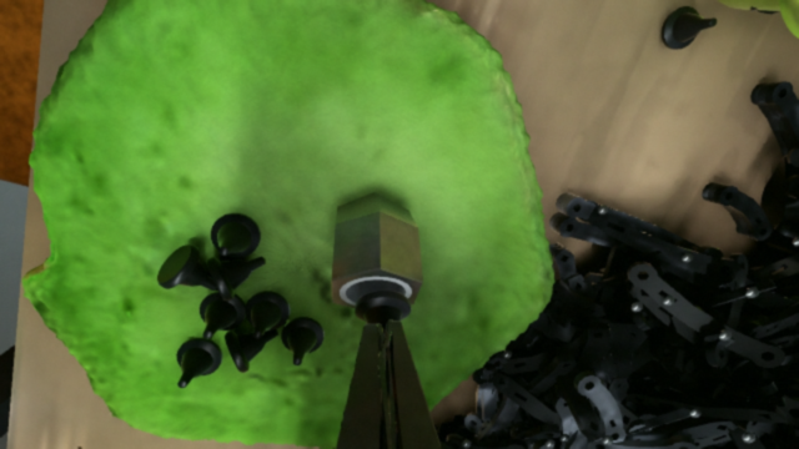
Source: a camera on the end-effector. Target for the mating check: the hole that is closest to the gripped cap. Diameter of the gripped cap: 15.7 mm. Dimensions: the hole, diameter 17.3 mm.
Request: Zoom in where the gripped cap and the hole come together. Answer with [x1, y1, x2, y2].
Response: [310, 260, 440, 390]
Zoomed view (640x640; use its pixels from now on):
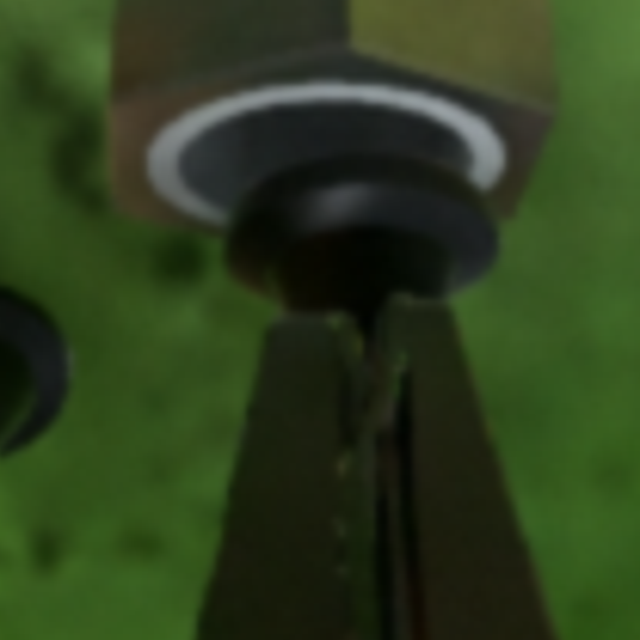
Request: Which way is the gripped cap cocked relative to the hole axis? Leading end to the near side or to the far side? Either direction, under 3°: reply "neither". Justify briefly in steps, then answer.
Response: Leading end at (360, 212)
10 mm back along its center line: (365, 375)
If it were straight, that would be at (364, 381)
The difference has a component of 5.4 px to the near side
At about 6.13 px/mm, that's 5.4 / 6.13 = 0.9 mm
Its tail end leans asin(0.9 / 10) = 5° that way, so its leading end points to the far side
Final answer: Far side
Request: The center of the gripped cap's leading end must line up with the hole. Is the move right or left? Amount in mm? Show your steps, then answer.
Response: Leading end at (360, 212), hole at (326, 166)
Gap along the axis ≈ 2.8 mm
Pushed straight in, it lands at (360, 167)
Its miss has a component of 33.6 px right
Scale that way ≈ 17.05 px/mm
Offset = 33.6 / 17.05 = 2.0 mm
Final answer: 2.0 mm left
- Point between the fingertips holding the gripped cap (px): (369, 401)
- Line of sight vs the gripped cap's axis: 61°
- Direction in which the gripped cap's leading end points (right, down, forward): [-0.05, -0.76, 0.65]
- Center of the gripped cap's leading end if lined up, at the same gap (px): (326, 211)
